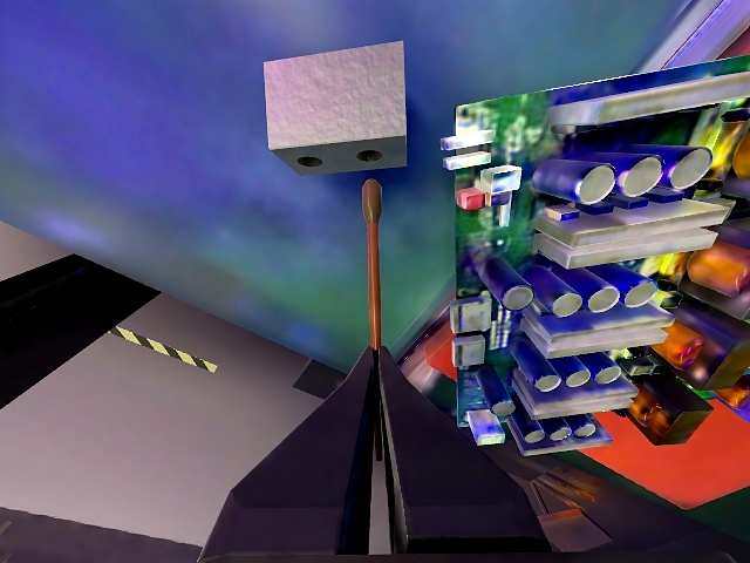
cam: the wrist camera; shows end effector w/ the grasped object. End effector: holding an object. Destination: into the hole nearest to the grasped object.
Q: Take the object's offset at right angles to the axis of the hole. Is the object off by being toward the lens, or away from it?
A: Toward the lens, 2.4 mm.
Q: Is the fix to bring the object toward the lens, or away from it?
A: Away from the lens, 2.4 mm.
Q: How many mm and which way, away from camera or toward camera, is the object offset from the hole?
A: 2.4 mm toward the camera.
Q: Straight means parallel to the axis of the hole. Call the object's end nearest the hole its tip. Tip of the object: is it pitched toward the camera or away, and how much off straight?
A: Away, 10°
